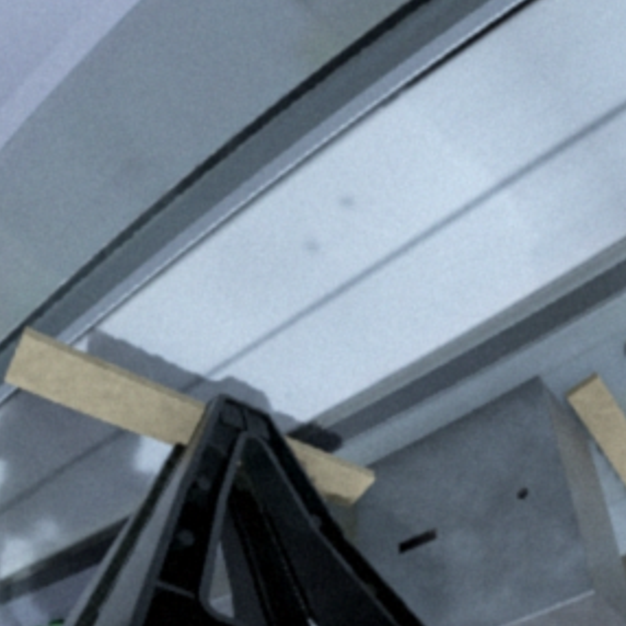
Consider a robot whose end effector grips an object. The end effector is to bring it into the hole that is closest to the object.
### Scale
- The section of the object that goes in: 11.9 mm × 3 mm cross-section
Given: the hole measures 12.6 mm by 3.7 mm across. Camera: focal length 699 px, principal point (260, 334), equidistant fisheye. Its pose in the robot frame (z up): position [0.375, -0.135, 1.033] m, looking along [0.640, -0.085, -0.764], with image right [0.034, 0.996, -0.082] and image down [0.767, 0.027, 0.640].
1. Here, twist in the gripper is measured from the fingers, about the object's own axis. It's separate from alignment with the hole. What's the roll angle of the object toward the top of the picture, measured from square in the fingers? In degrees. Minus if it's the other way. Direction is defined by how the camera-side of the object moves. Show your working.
Across its leading end, its midline runs from (348, 503) to (376, 475)
Square in the fingers, that would run from (347, 502) to (377, 477)
So it's rolled about 5° toward the top of the picture
So: 5
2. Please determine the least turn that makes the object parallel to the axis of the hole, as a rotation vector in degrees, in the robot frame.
[5, -6, -13]
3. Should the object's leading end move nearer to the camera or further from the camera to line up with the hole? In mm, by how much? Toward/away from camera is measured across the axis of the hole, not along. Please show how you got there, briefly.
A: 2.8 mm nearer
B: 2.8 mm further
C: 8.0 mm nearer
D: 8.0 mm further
Leading end at (362, 490), hole at (417, 541)
Gap along the axis ≈ 35.4 mm
Pushed straight in, it lands at (437, 548)
Its miss has a component of 19.8 px nearer to the camera
Scale that way ≈ 2.49 px/mm
Offset = 19.8 / 2.49 = 8.0 mm
So: D
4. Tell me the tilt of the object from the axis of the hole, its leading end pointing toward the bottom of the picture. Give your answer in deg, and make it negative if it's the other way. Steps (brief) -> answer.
Leading end at (362, 490)
50 mm back along its center line: (187, 425)
If it were straight, that would be at (220, 377)
The difference has a component of 58.8 px toward the bottom of the picture
At about 4.61 px/mm, that's 58.8 / 4.61 = 12.8 mm
Its rear end leans asin(12.8 / 50) = 15° that way, so its leading end points toward the top of the picture
So: -15
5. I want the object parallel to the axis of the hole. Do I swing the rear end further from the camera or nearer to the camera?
nearer
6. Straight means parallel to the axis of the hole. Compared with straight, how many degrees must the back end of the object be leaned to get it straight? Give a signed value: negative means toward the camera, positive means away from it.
-2°
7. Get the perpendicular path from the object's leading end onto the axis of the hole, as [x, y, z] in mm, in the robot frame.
[4.2, -4.8, -5.1]
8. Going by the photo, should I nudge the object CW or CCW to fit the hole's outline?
Nudge it 10° CW.
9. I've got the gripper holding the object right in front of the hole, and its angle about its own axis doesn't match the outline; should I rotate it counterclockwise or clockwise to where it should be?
Rotate it 10° clockwise.
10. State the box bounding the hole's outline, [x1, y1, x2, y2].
[399, 528, 436, 553]
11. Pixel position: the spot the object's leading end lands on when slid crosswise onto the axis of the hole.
(342, 483)
